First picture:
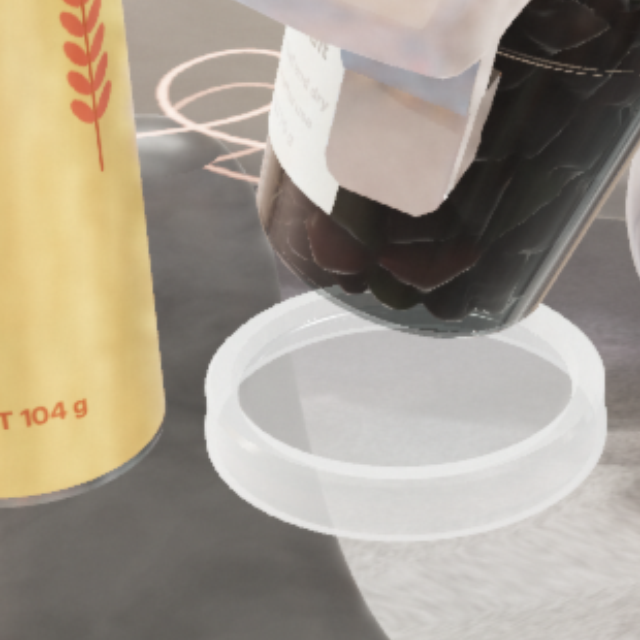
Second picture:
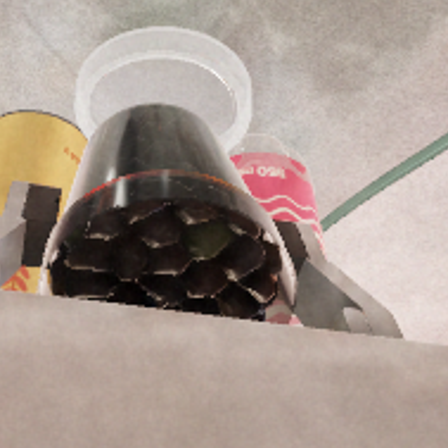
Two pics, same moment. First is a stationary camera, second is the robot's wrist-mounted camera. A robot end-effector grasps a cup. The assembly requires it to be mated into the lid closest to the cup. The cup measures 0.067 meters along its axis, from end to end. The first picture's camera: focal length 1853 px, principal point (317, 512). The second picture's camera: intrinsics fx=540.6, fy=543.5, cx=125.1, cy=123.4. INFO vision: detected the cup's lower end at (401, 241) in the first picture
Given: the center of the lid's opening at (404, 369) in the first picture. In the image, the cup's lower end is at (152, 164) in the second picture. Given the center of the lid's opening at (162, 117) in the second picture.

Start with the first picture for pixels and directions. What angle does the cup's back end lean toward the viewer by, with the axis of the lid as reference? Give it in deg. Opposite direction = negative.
+8
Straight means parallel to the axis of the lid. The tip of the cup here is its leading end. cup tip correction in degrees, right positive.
19
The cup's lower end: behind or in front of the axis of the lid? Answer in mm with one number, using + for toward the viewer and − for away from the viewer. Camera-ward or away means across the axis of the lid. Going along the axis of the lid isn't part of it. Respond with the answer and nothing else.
-2.8
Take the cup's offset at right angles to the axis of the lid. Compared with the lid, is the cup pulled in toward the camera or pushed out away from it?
Pushed out
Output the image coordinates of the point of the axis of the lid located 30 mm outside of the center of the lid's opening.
(401, 212)
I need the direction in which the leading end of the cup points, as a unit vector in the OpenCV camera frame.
[-0.28, 0.69, 0.67]
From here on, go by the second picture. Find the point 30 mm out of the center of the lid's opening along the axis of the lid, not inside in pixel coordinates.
(159, 179)
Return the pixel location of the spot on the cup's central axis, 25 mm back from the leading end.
(156, 205)
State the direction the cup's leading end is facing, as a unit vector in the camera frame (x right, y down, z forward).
[-0.01, -0.46, 0.89]
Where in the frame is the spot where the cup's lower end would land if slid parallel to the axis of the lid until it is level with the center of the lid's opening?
(155, 117)
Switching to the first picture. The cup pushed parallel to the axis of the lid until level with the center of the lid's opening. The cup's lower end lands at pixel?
(403, 361)
